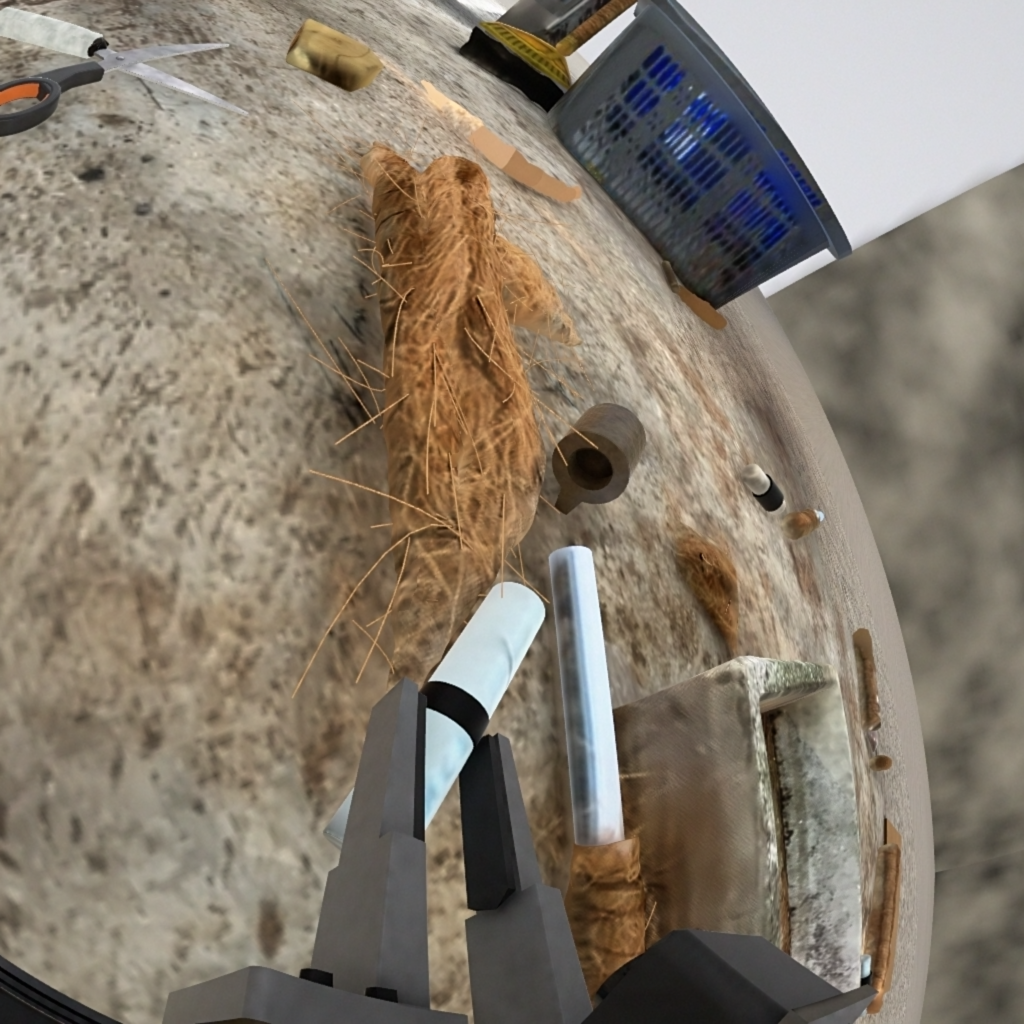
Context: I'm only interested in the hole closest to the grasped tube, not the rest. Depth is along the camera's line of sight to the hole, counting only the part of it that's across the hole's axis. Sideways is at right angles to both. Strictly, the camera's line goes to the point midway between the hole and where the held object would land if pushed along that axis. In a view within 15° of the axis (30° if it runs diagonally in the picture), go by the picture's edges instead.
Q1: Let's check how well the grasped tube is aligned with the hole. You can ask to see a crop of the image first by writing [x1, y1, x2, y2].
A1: [330, 380, 800, 850]
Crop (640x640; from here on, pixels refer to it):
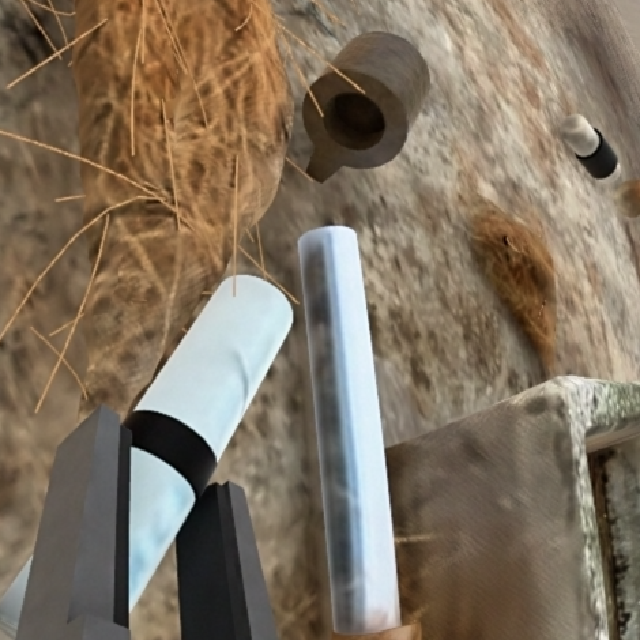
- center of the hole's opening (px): [353, 121]
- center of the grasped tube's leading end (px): [255, 306]

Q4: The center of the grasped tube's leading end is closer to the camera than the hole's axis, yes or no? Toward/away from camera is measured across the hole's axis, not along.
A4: no

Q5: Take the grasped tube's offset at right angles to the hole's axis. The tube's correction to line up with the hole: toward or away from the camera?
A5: Toward

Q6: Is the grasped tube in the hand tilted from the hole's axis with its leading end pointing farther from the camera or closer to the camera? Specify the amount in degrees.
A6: 1° farther
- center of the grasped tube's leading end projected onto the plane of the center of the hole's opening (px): [362, 133]
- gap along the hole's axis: 86.5 mm
